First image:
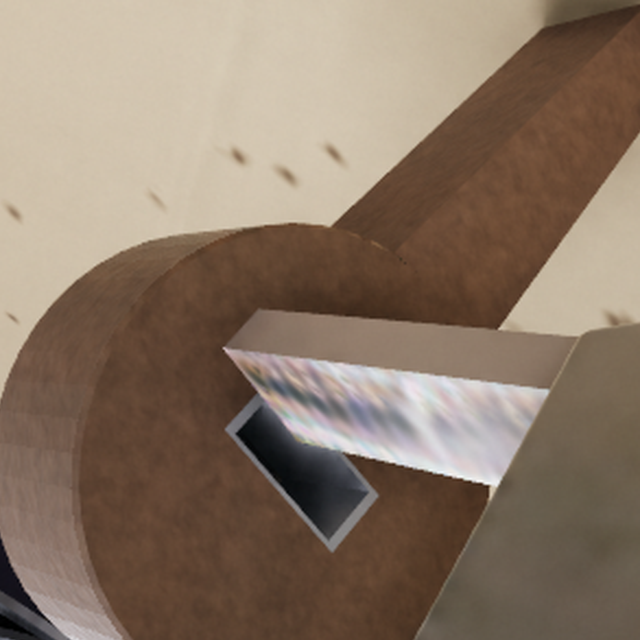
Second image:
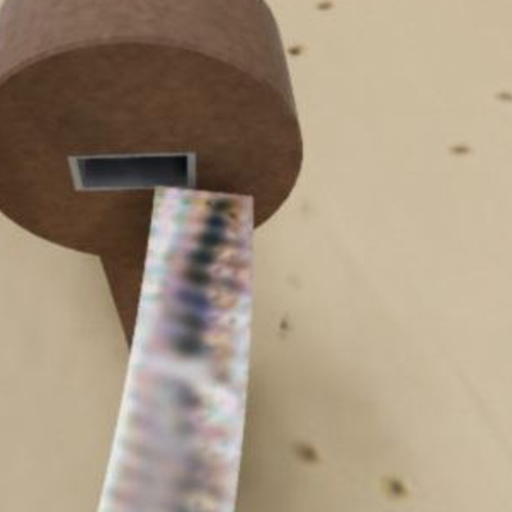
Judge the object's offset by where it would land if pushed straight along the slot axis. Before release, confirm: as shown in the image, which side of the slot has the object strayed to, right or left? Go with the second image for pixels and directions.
Right
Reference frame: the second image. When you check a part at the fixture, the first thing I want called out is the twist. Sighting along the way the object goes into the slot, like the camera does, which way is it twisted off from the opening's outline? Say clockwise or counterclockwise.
counterclockwise
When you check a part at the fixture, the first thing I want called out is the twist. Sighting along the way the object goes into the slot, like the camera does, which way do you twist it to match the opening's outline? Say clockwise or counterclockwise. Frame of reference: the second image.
clockwise
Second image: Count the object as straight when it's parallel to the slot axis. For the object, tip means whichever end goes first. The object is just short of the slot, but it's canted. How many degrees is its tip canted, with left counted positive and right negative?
-5°
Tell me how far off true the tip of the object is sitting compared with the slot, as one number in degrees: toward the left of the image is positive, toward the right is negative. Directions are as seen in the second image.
-5°
